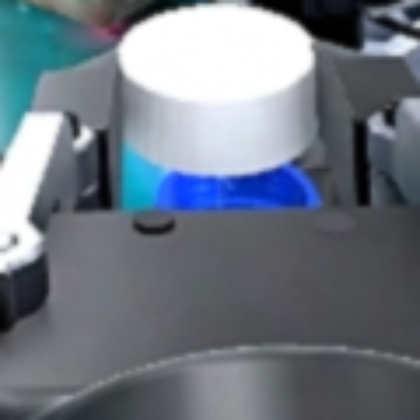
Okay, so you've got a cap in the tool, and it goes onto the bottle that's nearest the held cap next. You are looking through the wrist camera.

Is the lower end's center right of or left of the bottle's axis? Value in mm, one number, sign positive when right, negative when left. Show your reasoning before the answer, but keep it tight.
Lower end at [218, 121], bottle at [237, 196]
Gap along the axis ≈ 14.5 mm
Pushed straight on, it lands at [221, 189]
Its miss has a component of 15.3 px left
Scale that way ≈ 5.36 px/mm
Offset = 15.3 / 5.36 = 2.9 mm
Final answer: -2.9

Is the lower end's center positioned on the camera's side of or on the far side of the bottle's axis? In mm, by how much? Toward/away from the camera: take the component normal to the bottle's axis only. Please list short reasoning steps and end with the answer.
Lower end at [218, 121], bottle at [237, 196]
Gap along the axis ≈ 14.5 mm
Pushed straight on, it lands at [221, 189]
Its miss has a component of 6.9 px away from the camera
Scale that way ≈ 3.18 px/mm
Offset = 6.9 / 3.18 = 2.2 mm
Final answer: 2.2 mm to the far side
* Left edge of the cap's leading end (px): [119, 122]
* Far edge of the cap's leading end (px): [217, 72]
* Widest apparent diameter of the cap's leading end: 200 px
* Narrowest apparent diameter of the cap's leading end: 104 px
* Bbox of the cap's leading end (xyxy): [120, 73, 319, 177]
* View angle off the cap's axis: 60°
